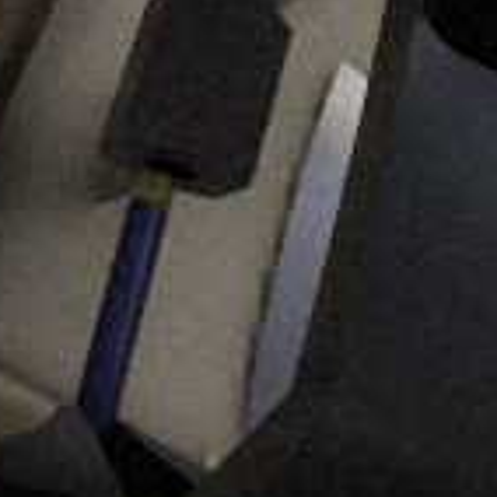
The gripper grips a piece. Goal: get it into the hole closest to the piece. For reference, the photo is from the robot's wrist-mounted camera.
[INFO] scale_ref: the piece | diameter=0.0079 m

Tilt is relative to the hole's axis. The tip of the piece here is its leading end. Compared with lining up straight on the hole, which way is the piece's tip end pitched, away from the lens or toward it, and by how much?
Away from the lens, 8°
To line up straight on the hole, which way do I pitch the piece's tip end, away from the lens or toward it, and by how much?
Toward the lens, 8°
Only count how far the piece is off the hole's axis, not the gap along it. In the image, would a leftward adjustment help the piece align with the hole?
No
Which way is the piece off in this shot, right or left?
It's off to the left.
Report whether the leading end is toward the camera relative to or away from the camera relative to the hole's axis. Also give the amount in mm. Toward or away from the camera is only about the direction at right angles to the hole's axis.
Unclear from this view: probably between 1 mm away and 11 mm away. A closer look or another angle would help.
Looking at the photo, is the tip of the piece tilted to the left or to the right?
To the left.
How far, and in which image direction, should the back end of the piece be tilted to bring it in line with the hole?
2° to the left
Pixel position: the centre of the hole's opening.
[171, 169]
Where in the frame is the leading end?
[157, 177]
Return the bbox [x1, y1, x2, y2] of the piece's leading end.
[137, 168, 176, 187]
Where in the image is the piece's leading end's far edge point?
[154, 185]
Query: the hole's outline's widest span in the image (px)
54 px
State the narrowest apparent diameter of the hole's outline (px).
16 px
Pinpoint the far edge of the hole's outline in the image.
[169, 177]
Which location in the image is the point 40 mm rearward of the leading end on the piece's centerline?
[104, 375]
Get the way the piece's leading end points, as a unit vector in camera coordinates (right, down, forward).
[0.23, -0.94, 0.25]
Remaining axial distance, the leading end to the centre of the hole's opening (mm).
2 mm
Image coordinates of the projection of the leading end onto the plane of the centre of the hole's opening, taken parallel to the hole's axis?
[159, 170]
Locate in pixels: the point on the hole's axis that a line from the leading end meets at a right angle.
[169, 177]
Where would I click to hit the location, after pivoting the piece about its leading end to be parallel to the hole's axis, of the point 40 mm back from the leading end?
[97, 376]
